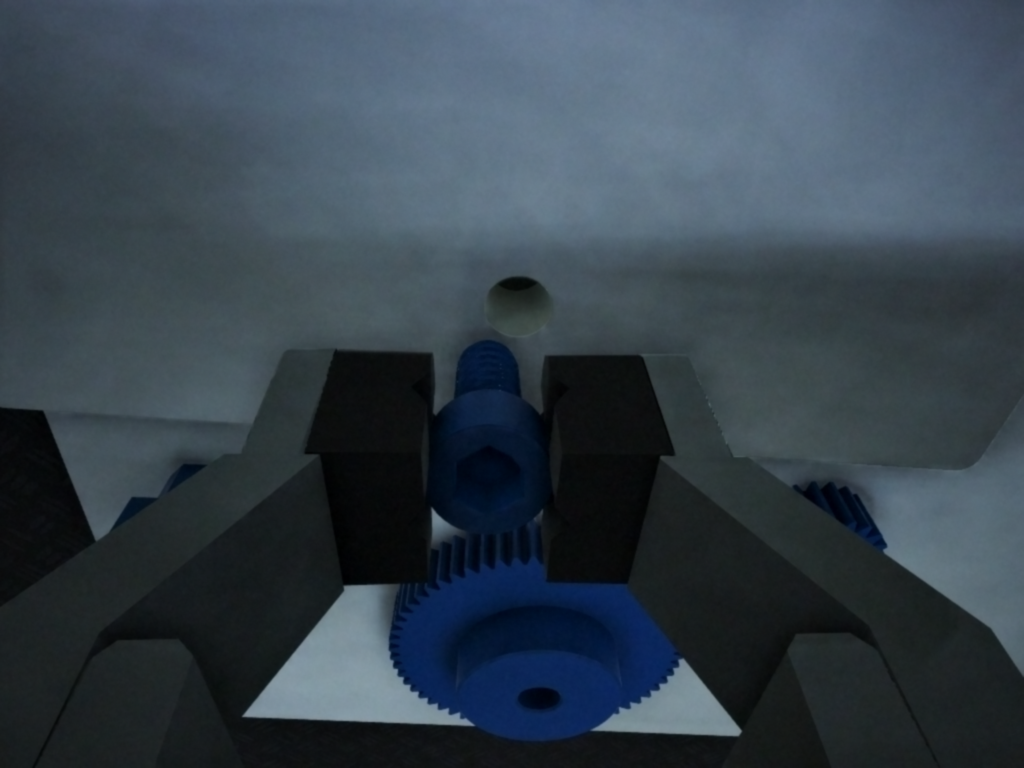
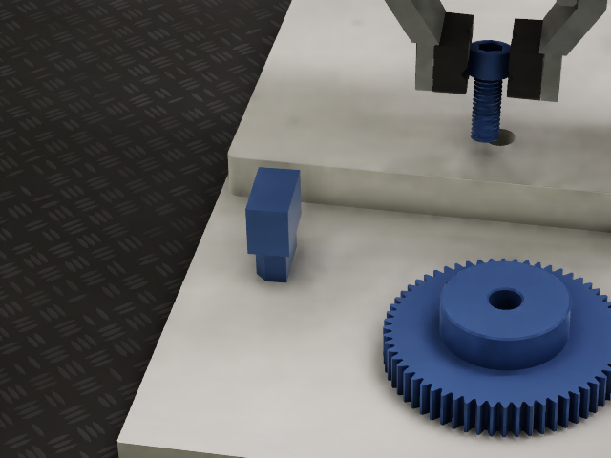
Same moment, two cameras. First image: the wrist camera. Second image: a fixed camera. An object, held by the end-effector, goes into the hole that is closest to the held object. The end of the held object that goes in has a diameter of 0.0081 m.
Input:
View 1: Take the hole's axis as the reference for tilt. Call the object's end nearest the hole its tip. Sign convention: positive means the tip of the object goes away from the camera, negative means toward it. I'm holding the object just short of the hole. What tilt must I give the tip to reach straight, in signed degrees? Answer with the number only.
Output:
-11
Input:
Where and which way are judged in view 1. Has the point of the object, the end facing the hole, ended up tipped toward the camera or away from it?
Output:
Away from it
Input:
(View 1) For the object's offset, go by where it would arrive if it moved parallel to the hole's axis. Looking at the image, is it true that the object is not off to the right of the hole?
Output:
Yes
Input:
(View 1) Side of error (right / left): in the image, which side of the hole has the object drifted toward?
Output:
Left
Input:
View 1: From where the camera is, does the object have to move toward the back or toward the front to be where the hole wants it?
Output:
front
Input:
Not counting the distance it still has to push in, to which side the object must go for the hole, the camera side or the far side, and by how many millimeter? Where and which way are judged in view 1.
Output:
To the camera side, 7 mm.
